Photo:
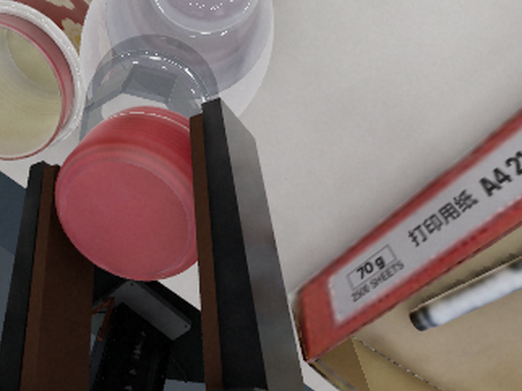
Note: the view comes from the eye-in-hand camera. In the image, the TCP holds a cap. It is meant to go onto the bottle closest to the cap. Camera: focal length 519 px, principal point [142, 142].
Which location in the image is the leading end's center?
[154, 174]

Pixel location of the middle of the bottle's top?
[134, 143]

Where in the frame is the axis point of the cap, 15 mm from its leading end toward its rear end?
[130, 211]

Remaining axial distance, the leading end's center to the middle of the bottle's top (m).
0.006 m

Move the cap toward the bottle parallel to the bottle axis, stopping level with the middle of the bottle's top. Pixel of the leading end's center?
[158, 161]

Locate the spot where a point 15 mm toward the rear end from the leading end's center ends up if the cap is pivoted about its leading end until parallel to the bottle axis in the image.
[140, 215]

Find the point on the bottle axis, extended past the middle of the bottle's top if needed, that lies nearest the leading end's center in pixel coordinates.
[129, 155]

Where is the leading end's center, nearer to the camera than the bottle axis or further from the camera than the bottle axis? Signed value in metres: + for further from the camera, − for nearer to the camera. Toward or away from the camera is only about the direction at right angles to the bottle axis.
0.002

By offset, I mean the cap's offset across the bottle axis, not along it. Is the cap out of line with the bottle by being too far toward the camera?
No

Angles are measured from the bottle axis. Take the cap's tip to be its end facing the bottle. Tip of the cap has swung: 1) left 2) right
2

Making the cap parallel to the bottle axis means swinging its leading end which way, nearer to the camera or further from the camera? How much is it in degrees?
Nearer, 0.5°

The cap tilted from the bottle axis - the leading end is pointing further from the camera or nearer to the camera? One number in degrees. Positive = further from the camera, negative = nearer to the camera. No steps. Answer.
0.5
